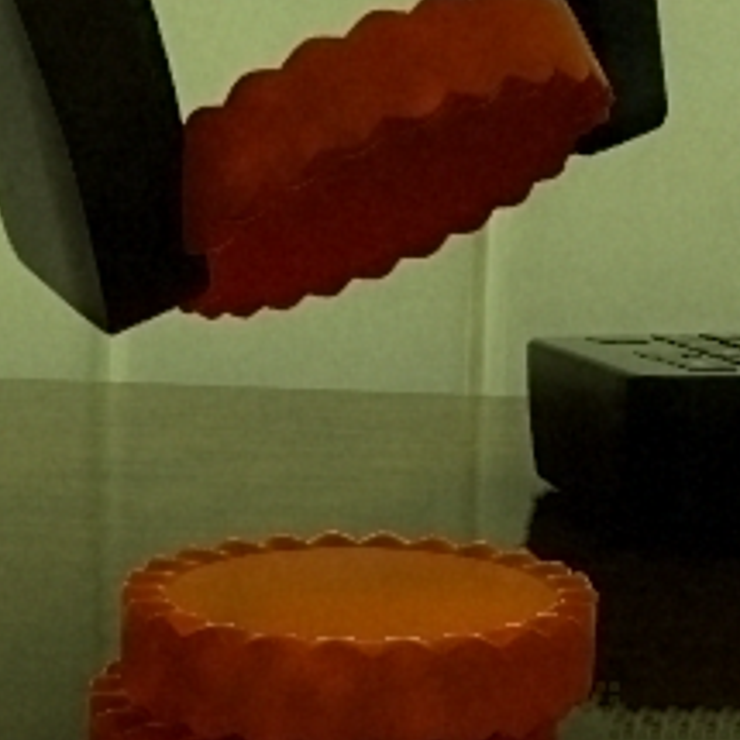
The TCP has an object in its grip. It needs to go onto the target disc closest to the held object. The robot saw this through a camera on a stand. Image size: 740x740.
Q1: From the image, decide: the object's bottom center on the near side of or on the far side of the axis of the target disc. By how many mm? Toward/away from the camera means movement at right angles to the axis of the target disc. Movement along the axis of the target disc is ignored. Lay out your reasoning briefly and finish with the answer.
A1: Bottom at x=400, y=209, target disc at x=363, y=579
Gap along the axis ≈ 25.0 mm
Pushed straight on, it lands at x=389, y=579
Its miss has a component of 0.7 px to the far side
Scale that way ≈ 3.5 px/mm
Offset = 0.7 / 3.5 = 0.2 mm
Answer: far side, 0.2 mm
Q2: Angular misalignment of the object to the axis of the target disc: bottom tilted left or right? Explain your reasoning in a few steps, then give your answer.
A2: Bottom at x=400, y=209
10 mm back along its center line: x=335, y=77
If it were straight, that would be at x=404, y=54
The difference has a component of 69.4 px left
At about 15.34 px/mm, that's 69.4 / 15.34 = 4.5 mm
Its tail end leans asin(4.5 / 10) = 27° that way, so its bottom points right
Answer: right
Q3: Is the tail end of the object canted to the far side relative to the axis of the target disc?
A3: yes
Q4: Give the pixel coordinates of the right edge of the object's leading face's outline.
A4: x=613, y=117
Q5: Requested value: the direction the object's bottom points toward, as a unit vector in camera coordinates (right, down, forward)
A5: [0.44, 0.89, -0.09]
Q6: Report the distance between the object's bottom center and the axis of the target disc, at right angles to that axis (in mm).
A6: 1.8 mm
